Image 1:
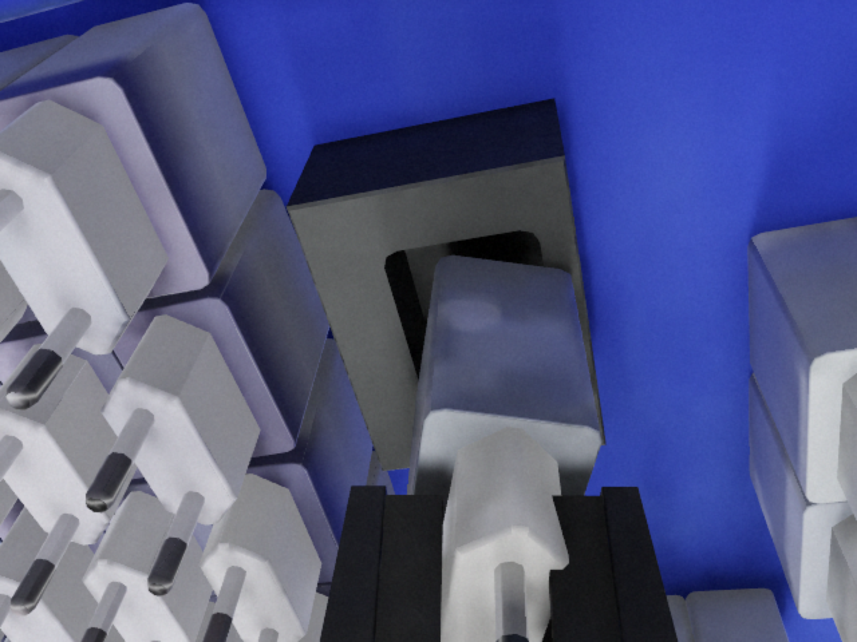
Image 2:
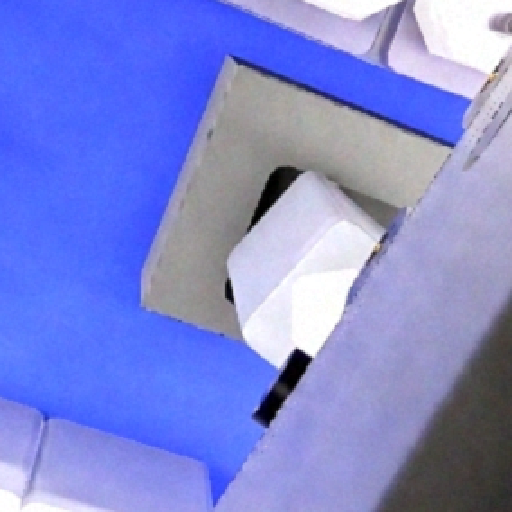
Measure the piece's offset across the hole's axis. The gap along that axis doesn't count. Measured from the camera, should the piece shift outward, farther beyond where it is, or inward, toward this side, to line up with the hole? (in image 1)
Inward
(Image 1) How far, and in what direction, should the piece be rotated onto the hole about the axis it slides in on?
20 degrees counterclockwise
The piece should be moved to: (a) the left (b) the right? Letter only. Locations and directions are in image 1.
a
